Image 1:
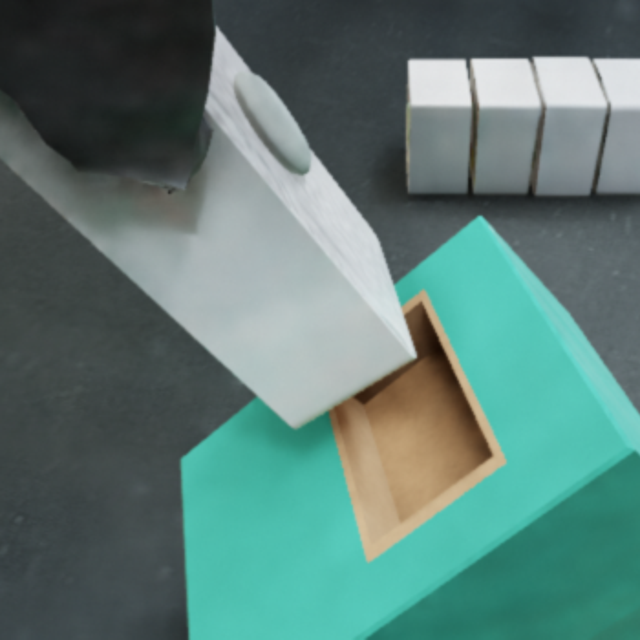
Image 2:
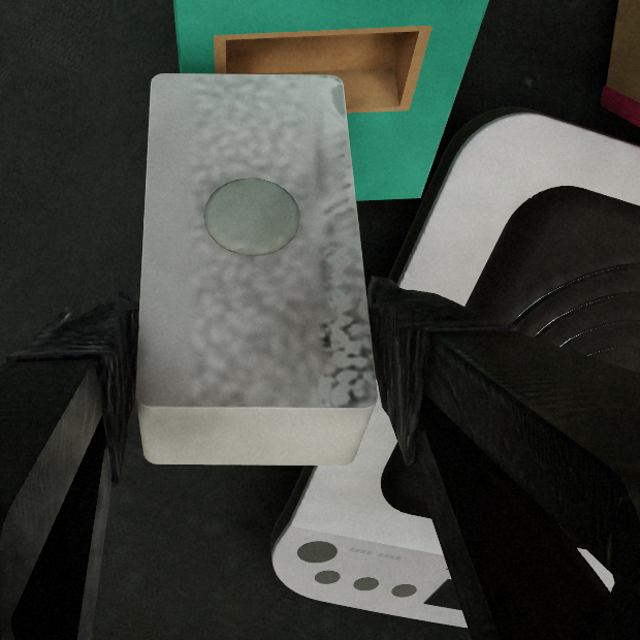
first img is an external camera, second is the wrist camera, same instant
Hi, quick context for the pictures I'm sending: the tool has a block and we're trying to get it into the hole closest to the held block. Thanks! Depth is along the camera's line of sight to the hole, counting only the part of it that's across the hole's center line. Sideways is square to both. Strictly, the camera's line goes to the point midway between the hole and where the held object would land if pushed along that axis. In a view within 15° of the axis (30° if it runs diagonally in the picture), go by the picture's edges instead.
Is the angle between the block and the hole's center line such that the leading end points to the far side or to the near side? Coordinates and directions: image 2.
Far side
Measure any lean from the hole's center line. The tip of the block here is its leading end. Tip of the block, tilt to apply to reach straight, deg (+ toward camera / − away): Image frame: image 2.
8°
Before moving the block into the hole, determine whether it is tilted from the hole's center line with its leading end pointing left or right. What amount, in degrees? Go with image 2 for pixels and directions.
Right, 1°
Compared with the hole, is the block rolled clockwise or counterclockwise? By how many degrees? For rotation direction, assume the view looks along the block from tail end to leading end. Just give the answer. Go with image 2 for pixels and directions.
Clockwise, 2°
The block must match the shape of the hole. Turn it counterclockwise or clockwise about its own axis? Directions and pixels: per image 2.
Counterclockwise
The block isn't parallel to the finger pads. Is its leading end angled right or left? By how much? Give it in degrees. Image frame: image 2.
Right, 3°
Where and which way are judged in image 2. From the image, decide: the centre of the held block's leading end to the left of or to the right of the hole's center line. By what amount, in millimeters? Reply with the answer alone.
Left, 15 mm
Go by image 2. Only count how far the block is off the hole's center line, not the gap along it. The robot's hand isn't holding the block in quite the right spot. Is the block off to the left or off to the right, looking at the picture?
It's off to the left.
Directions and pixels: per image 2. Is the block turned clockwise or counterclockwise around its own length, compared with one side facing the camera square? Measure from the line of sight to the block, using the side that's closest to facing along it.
Clockwise
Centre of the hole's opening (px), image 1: (398, 411)
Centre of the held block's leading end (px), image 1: (342, 327)
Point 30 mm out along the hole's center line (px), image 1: (264, 308)
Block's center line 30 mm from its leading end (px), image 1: (227, 197)
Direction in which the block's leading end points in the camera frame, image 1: [0.50, 0.63, 0.59]
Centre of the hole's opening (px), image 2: (317, 75)
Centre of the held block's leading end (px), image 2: (244, 115)
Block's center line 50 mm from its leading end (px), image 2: (249, 329)
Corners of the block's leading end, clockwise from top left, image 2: (153, 71), (341, 74), (327, 154), (157, 152)
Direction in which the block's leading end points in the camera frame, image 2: [0.00, -0.86, 0.50]
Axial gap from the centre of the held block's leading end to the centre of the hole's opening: 9 mm
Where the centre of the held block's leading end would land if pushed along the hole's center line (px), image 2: (242, 80)
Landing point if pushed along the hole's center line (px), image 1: (374, 353)
